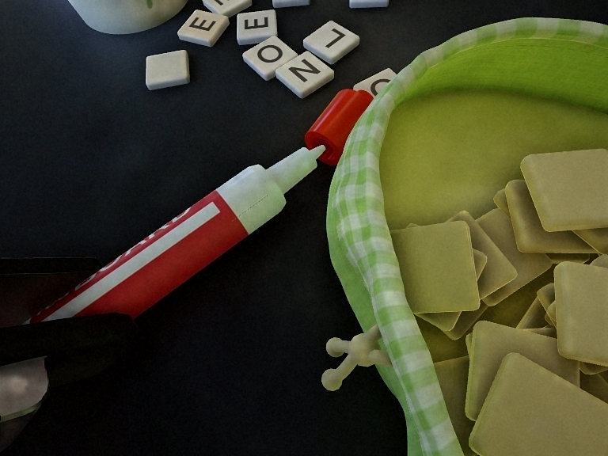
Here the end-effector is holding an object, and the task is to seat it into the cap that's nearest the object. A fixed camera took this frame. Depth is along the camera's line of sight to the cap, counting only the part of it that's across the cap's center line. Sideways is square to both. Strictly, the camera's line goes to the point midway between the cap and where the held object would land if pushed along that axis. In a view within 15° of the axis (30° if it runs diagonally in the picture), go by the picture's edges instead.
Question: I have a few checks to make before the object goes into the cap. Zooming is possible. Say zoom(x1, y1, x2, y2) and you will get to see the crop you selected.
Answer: zoom(240, 70, 390, 220)
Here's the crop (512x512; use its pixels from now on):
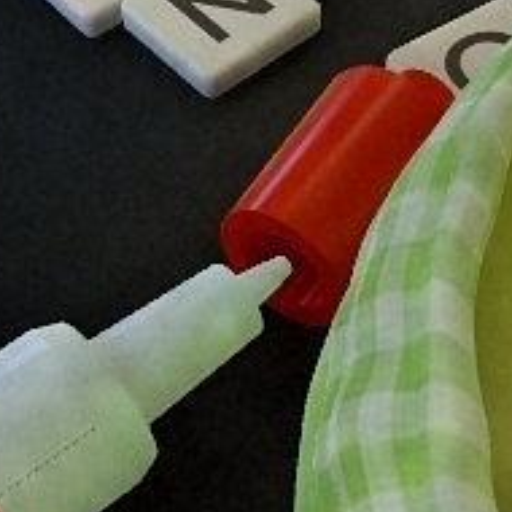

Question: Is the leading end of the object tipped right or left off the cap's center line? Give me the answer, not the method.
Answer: Right

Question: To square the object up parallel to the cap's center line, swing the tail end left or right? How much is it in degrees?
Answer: 13° right

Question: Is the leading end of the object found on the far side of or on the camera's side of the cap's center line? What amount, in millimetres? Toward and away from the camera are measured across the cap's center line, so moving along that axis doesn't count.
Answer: 7.1 mm to the camera's side

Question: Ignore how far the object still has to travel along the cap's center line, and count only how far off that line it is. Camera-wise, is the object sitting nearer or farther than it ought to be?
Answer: nearer

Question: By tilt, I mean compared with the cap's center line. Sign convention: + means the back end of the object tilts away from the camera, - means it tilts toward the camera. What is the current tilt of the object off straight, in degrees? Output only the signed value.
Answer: +10

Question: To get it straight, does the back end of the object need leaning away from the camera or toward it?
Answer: Toward the camera
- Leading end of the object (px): [287, 263]
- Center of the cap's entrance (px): [281, 270]
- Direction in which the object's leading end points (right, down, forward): [0.79, -0.59, 0.18]
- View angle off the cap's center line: 60°
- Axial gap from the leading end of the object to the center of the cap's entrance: 3.0 mm
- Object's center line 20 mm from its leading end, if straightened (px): [165, 404]
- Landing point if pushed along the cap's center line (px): [304, 243]
